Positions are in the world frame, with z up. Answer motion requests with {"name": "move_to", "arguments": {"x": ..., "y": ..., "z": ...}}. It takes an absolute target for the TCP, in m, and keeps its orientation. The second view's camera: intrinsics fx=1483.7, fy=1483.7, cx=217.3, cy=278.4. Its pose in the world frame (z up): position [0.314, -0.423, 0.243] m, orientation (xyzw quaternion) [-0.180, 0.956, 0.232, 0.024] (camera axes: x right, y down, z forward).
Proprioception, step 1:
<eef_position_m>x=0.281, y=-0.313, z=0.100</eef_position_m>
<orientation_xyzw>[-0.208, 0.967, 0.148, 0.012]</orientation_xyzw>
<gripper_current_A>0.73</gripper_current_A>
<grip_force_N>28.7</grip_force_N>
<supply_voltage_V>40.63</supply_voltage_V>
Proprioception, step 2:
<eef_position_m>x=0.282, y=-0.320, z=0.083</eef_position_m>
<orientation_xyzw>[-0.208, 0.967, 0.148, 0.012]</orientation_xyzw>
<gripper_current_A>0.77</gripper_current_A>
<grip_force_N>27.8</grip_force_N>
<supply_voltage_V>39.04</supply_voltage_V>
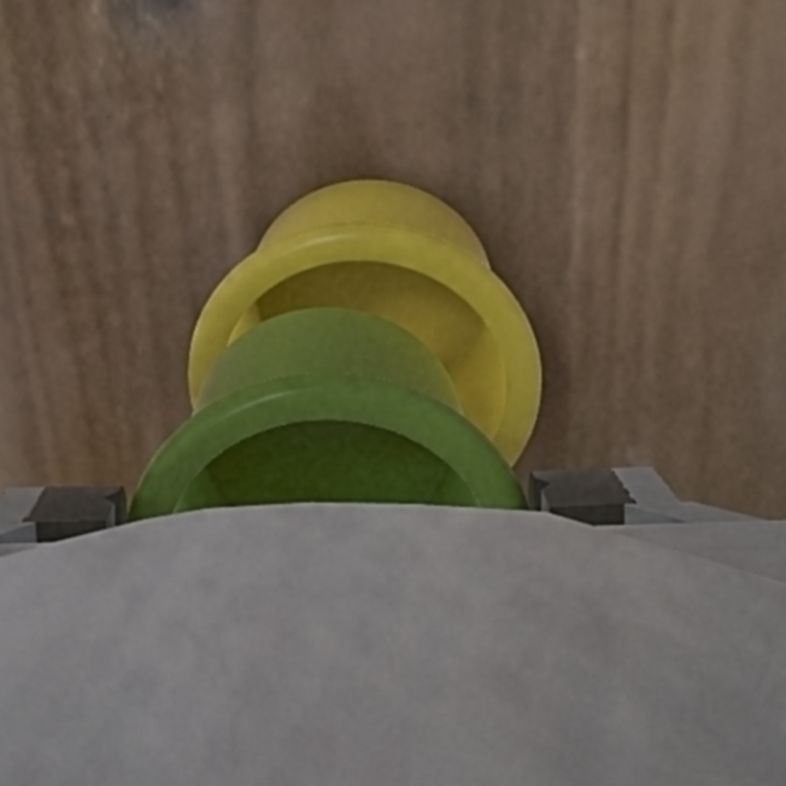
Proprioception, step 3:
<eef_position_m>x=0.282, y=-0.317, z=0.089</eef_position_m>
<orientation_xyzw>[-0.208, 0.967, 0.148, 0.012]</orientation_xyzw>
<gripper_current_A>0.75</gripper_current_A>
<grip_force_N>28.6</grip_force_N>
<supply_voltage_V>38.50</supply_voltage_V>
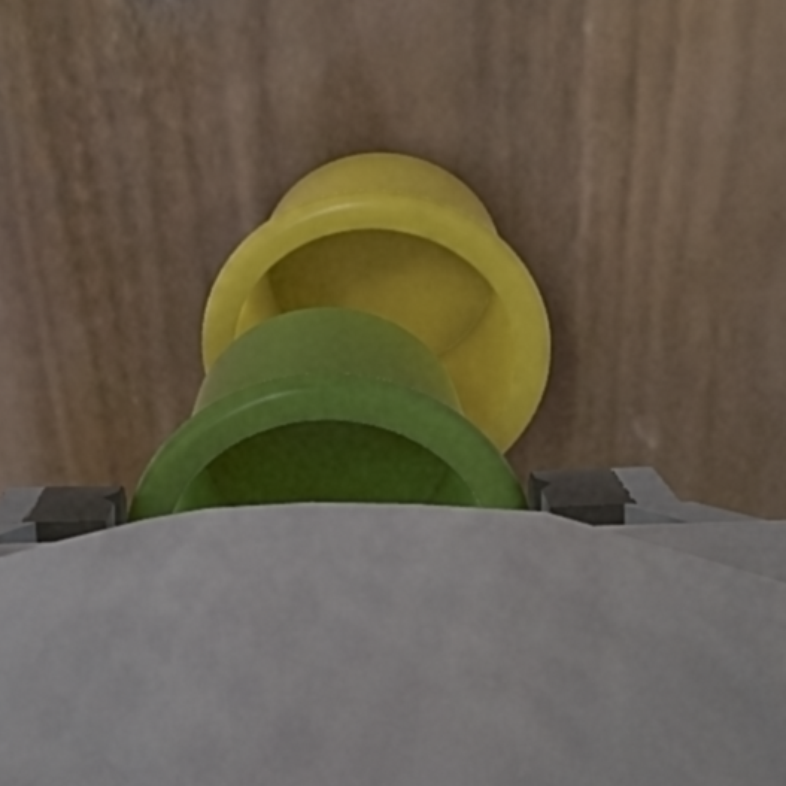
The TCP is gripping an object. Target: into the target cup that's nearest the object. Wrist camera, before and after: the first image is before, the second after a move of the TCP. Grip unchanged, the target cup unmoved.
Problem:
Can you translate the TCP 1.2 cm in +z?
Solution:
{"name": "move_to", "arguments": {"x": 0.282, "y": -0.317, "z": 0.101}}

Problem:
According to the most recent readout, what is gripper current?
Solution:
0.75 A

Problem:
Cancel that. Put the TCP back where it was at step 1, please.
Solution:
{"name": "move_to", "arguments": {"x": 0.281, "y": -0.313, "z": 0.100}}
